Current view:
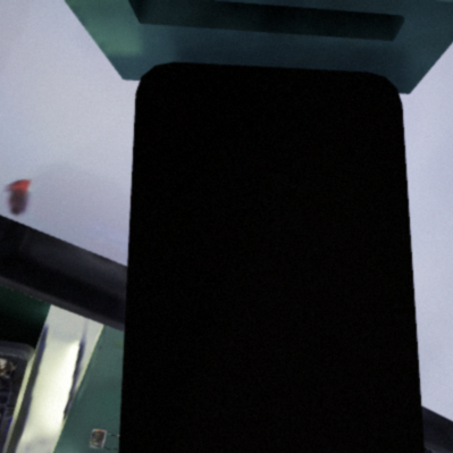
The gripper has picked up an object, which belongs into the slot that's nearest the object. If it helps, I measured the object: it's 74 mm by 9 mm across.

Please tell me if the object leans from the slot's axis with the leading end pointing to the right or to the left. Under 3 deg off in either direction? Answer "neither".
neither

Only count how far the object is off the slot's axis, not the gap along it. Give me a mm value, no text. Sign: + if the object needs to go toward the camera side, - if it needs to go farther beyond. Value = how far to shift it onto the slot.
5

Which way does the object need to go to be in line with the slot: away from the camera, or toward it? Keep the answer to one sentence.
It needs to go toward the camera.

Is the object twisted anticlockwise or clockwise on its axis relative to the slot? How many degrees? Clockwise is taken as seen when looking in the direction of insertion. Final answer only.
0 deg

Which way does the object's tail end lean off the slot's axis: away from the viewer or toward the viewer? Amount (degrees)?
Away, 1 deg

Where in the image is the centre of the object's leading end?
(274, 73)

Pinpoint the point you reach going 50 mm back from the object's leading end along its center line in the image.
(276, 246)

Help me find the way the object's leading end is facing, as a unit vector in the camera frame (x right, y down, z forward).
[-0.02, -0.99, 0.12]

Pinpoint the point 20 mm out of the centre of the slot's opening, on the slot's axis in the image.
(273, 86)

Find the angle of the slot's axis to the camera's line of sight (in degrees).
48 deg

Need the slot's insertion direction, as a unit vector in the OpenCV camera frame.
[-0.01, -0.99, 0.13]

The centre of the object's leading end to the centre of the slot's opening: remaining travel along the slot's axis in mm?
13 mm

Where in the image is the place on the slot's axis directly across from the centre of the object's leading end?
(272, 62)

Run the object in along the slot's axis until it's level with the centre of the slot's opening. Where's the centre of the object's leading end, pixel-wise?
(274, 33)

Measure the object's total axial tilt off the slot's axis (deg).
1 deg
